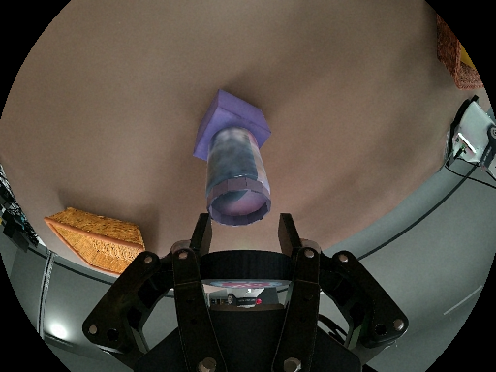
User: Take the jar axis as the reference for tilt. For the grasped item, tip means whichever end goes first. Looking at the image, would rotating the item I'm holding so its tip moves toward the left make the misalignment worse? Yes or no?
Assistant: No
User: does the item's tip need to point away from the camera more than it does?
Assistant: yes
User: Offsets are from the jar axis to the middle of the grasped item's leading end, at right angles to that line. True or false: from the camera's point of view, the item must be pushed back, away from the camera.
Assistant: True
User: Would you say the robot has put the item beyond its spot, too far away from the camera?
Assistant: No
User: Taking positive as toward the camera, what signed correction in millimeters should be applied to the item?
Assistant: -2.6 mm
